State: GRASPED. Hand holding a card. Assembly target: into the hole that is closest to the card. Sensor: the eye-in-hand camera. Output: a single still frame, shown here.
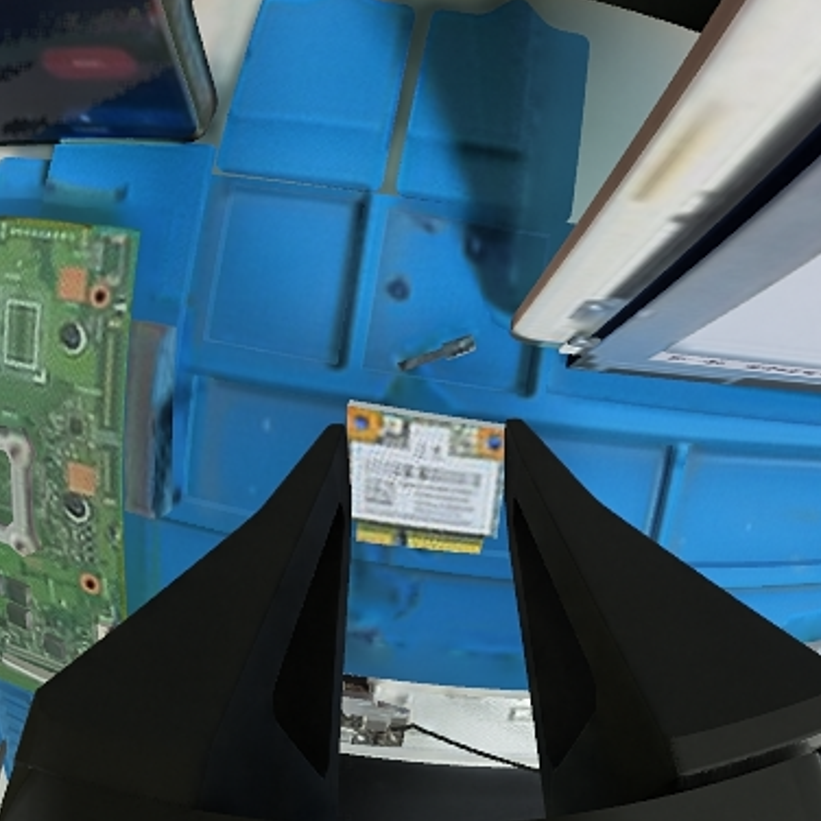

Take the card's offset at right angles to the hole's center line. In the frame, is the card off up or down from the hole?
up
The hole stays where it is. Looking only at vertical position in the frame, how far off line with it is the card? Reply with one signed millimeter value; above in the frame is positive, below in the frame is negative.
+3.8 mm
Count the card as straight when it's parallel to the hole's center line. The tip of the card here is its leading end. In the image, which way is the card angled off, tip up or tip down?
Tip up
